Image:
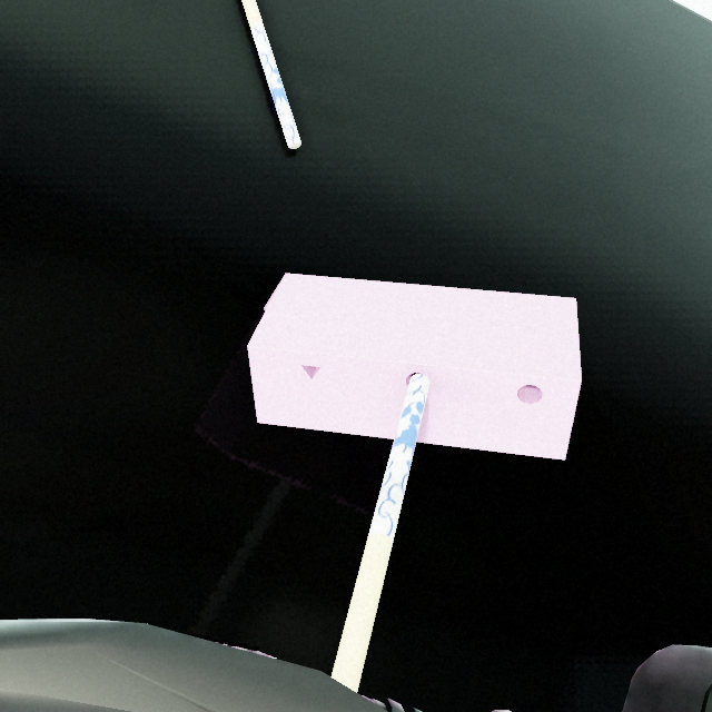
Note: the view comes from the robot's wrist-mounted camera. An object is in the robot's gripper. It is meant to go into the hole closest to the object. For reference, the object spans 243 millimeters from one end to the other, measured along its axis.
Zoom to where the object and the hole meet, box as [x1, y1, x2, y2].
[350, 320, 470, 440]
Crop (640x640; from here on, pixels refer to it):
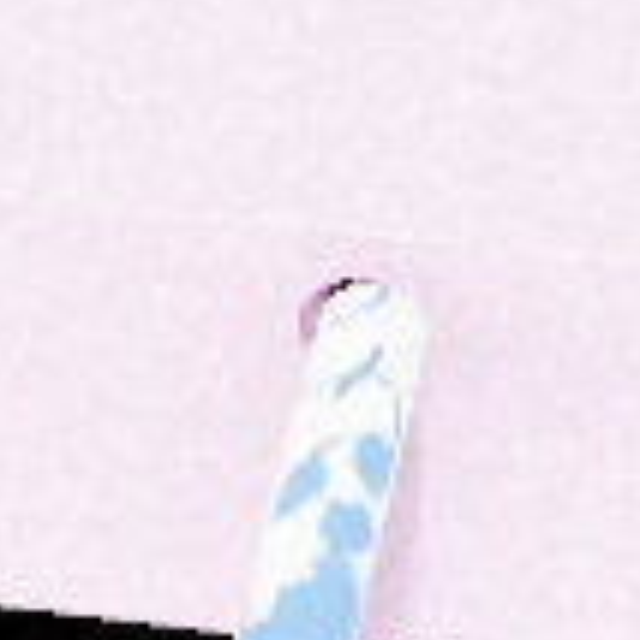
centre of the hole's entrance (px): (362, 329)
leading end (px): (376, 318)
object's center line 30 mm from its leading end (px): (301, 613)
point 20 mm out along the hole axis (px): (321, 520)
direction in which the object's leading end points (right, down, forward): [0.22, -0.59, 0.78]
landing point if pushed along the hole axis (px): (378, 307)
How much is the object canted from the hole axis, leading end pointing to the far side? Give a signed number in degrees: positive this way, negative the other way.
0
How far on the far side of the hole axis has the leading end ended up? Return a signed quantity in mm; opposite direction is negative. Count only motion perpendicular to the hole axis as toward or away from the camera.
-2.2
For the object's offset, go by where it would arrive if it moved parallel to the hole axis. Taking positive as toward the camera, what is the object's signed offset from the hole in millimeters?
+2.2 mm
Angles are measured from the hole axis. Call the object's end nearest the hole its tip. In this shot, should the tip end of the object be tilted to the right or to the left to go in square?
It should be tilted to the left.
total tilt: 2°
